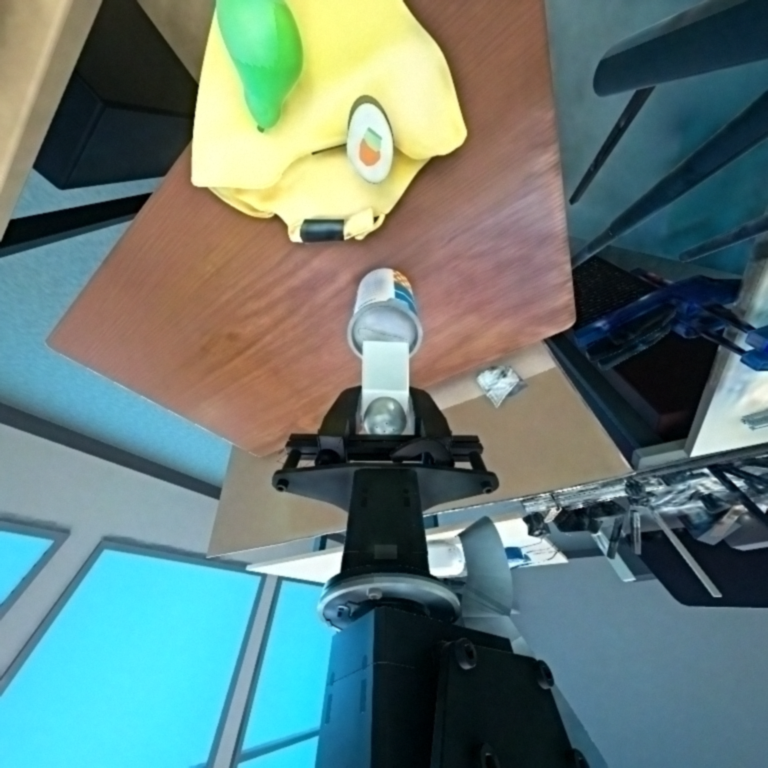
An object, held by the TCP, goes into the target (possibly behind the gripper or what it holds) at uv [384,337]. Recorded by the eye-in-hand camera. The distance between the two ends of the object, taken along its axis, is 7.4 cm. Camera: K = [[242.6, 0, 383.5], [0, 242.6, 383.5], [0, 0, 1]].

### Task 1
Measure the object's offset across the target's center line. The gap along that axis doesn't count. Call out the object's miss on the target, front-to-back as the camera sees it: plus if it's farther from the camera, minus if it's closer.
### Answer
+3 mm

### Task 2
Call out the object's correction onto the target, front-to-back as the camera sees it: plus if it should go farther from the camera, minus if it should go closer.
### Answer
-3 mm

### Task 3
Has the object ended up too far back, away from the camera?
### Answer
Yes

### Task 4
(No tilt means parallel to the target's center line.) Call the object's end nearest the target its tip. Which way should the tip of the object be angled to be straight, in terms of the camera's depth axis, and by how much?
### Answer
Toward the camera, 6.7°

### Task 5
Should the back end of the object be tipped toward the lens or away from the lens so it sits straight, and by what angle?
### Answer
Away from the lens, 6.7°
